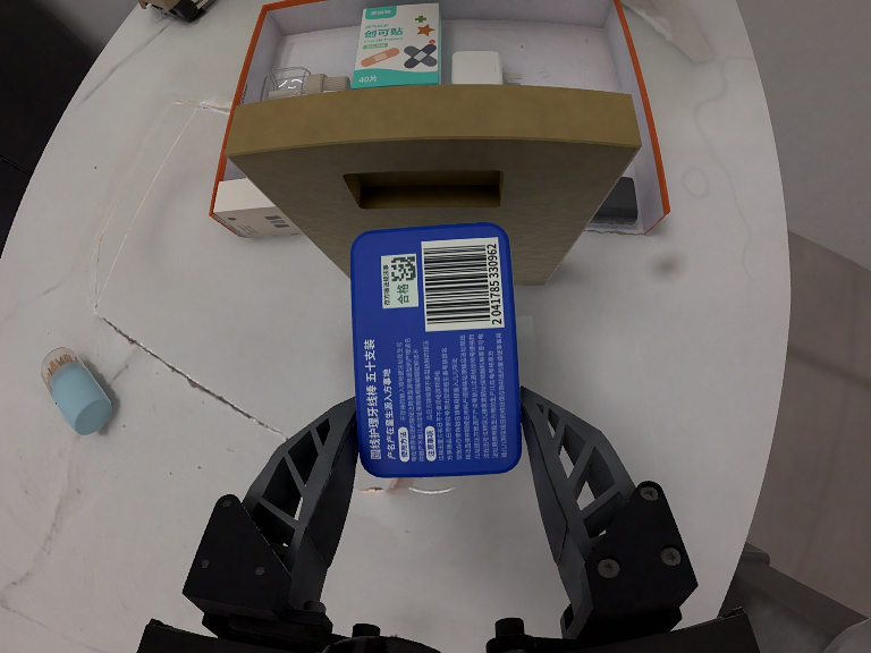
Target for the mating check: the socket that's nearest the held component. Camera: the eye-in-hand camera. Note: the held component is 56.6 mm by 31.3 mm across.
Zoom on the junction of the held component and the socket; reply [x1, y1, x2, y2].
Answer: [230, 113, 770, 653]
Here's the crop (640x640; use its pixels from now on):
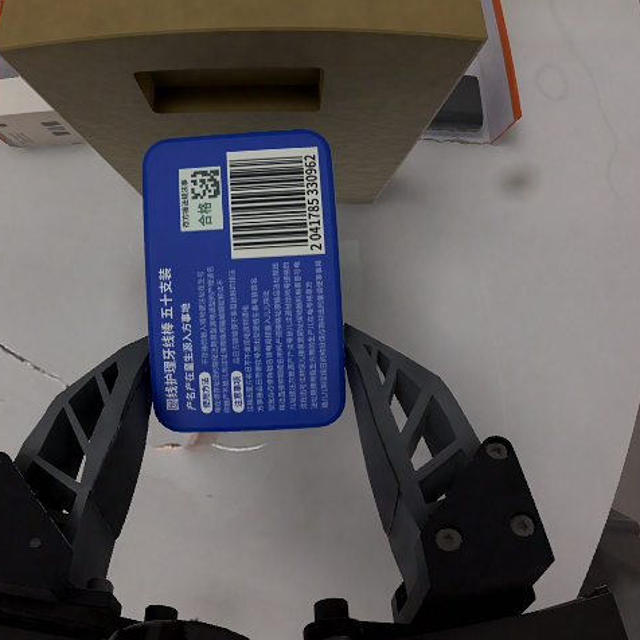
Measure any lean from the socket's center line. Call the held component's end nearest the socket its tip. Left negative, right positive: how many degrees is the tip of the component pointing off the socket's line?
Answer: -4°
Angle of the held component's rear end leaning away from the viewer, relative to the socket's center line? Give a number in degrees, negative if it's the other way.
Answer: 4
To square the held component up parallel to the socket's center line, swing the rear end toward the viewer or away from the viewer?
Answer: Toward
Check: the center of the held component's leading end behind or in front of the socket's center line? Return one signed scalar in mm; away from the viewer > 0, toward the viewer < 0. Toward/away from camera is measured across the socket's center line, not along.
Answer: 7.0
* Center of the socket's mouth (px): [231, 91]
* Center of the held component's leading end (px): [237, 144]
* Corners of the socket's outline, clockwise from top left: [130, 72], [326, 67], [319, 112], [154, 113]
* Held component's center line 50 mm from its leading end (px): [246, 302]
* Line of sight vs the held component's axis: 74°
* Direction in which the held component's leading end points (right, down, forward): [-0.05, -1.00, 0.07]
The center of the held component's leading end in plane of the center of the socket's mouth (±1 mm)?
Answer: No
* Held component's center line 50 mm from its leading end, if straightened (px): [234, 302]
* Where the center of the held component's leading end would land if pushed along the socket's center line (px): [238, 101]
